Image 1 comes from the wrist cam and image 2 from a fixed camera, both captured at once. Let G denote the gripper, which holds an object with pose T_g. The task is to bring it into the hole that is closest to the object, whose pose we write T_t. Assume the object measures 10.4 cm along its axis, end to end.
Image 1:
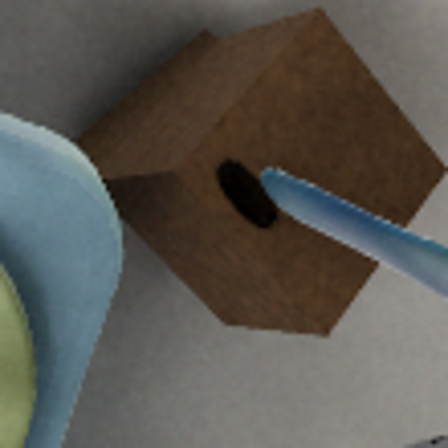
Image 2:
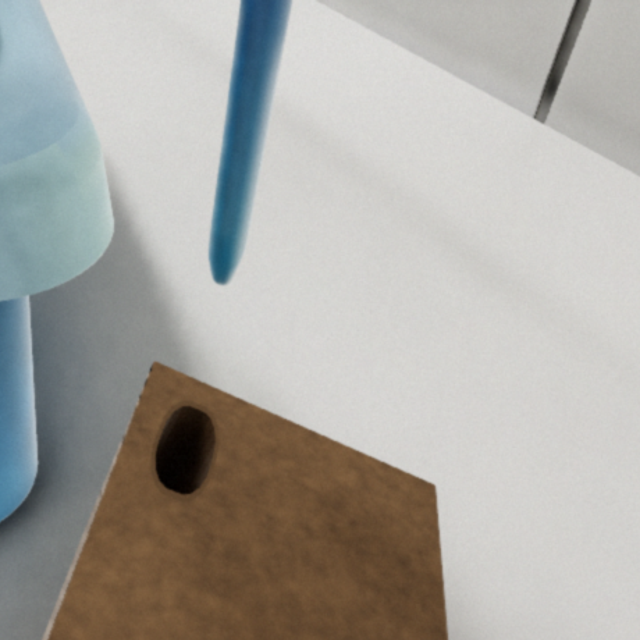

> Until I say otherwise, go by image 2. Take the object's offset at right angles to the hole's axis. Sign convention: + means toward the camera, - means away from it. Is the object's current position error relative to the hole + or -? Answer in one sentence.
The error is -.
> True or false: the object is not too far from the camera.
False
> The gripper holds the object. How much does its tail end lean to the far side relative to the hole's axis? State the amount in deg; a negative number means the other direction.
-8
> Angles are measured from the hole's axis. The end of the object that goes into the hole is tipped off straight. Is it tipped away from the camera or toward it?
away
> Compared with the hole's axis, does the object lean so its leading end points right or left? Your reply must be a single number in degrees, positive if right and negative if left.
13
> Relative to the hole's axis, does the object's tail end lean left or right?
Left
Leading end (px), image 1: (269, 186)
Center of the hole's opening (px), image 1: (247, 194)
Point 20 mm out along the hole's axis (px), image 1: (302, 190)
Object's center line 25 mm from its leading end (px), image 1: (335, 219)
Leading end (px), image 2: (223, 276)
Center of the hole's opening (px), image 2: (186, 447)
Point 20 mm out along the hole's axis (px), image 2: (251, 326)
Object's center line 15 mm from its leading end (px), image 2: (246, 131)
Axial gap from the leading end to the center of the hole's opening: 20.6 mm
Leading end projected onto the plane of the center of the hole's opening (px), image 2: (163, 407)
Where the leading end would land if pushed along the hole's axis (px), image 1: (214, 190)
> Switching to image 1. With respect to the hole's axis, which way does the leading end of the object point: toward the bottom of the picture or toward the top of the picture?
Up
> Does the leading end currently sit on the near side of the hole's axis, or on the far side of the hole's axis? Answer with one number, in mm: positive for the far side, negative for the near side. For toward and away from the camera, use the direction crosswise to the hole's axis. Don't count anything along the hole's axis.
-7.0
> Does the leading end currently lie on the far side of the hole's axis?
No
